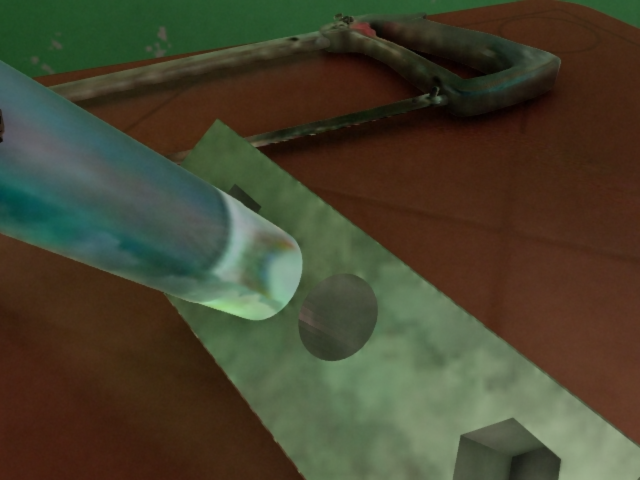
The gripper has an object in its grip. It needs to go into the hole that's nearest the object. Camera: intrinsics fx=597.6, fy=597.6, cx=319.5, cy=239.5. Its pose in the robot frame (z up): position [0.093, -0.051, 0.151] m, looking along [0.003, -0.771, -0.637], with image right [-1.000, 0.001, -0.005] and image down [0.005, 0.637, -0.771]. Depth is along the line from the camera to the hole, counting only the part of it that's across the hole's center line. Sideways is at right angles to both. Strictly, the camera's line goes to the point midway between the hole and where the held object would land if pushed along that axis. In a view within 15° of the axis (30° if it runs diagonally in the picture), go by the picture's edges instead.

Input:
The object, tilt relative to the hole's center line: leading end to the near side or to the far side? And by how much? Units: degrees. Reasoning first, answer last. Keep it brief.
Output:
If it were straight, the object would be seen about 42° from end-on
It's seen about 43° from end-on
Its back end leans 43 - 42 = 1° to the far side, so its leading end points to the near side
=> 1° to the near side
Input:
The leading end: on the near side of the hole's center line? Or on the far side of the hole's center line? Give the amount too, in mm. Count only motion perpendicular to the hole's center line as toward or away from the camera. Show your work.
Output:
Leading end at (266, 275), hole at (336, 316)
Gap along the axis ≈ 26.8 mm
Pushed straight in, it lands at (329, 312)
Its miss has a component of 8.1 px to the far side
Scale that way ≈ 3.39 px/mm
Offset = 8.1 / 3.39 = 2.4 mm
=> 2.4 mm to the far side
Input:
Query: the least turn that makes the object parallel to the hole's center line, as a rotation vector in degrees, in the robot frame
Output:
[2, -4, 0]
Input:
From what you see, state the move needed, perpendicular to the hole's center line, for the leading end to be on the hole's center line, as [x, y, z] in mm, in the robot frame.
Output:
[-1.8, 1.5, 0.5]
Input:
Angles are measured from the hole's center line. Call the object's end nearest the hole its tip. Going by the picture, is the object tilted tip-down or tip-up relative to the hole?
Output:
tip-up
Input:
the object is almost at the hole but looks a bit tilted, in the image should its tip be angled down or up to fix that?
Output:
its tip should be angled down.
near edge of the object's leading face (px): (297, 293)
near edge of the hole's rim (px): (370, 336)
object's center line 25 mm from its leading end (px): (178, 233)
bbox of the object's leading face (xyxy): [230, 231, 304, 321]
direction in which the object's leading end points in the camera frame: [0.56, 0.34, 0.76]
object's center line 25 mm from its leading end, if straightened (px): (185, 226)
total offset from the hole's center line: 2.4 mm
